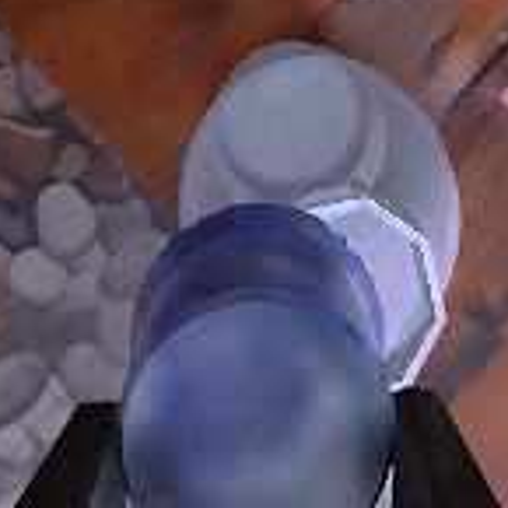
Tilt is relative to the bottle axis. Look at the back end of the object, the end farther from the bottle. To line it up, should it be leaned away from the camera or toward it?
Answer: Toward it
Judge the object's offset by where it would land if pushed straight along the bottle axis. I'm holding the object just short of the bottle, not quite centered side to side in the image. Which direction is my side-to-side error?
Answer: Leftward.
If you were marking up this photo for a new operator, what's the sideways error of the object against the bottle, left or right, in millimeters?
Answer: Left, 12.8 mm
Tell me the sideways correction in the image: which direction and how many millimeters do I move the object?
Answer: Right, 12.8 mm
